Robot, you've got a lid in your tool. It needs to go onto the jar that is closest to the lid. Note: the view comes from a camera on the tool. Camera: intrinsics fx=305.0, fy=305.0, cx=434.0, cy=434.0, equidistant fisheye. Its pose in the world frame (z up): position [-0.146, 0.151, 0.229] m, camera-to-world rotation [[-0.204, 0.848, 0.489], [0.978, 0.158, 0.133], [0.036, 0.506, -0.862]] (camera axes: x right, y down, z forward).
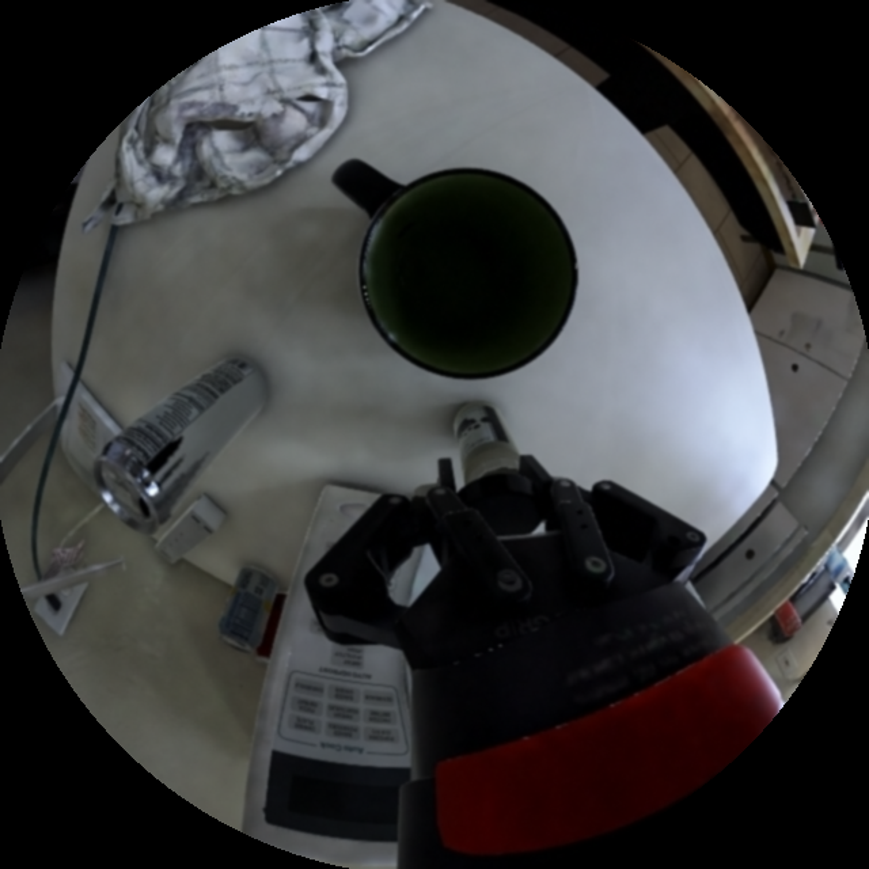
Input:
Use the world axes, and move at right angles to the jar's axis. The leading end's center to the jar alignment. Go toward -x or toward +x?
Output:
+x
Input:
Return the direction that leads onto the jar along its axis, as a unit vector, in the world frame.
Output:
[0.00, 0.00, -1.00]
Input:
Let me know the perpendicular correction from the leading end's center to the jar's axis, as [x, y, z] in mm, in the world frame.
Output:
[15.9, 15.5, 0.0]
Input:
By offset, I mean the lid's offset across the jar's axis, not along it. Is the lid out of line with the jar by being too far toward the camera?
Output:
Yes
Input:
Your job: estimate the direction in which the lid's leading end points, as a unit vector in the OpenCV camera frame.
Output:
[-0.03, -0.61, 0.79]
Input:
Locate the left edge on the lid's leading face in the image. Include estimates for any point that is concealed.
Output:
[451, 515]
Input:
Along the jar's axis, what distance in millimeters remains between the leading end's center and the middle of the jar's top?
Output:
32.1 mm
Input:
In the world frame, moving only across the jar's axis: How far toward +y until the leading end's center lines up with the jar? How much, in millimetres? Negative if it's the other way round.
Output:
+15.5
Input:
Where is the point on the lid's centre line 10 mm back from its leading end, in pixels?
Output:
[498, 521]
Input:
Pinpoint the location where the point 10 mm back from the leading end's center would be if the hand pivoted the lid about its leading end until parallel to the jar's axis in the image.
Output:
[498, 519]
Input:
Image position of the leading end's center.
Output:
[494, 504]
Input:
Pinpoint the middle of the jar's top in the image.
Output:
[500, 490]
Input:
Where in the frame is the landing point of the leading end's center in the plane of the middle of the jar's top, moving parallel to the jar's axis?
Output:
[484, 466]
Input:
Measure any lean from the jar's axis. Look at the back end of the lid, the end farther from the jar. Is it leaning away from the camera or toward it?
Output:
Away
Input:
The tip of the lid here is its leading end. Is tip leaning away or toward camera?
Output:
toward
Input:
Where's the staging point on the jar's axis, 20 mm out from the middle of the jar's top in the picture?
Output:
[507, 513]
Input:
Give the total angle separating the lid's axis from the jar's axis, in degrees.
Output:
7.0
